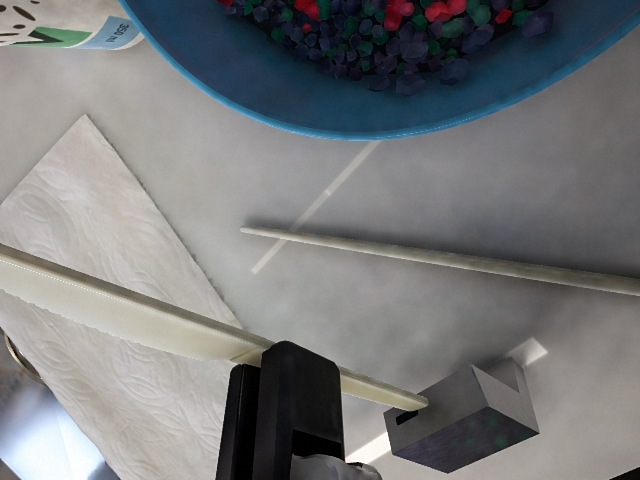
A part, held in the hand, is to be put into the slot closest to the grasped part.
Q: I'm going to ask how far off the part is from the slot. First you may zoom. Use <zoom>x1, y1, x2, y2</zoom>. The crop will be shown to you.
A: <zoom>340, 340, 470, 470</zoom>
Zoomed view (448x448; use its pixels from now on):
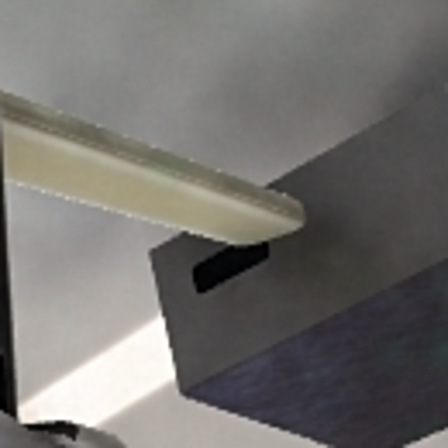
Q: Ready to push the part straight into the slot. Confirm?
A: Not yet. Swing the part's back end 4° toward the top of the picture and 7° away from the viewer, pivoting on its leading end. Turn it 6° anticlockwise, as seen from its back end. Shift the part 5.5 mm toward the bottom of the picture and 5.0 mm away from the viewer. Then guide it straight in.
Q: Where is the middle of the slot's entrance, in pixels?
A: [230, 262]
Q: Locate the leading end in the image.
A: [277, 226]
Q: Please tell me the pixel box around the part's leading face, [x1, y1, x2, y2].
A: [241, 201, 314, 249]
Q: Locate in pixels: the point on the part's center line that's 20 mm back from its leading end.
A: [171, 191]
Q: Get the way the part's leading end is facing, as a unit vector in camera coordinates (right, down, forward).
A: [0.68, 0.42, 0.60]
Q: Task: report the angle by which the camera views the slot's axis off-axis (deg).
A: 40
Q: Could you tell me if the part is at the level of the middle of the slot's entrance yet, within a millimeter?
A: yes
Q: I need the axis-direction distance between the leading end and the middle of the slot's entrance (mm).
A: 0.7
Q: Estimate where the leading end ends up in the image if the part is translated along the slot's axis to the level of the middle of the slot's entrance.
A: [281, 227]
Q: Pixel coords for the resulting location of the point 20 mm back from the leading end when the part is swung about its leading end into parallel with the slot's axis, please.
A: [156, 170]
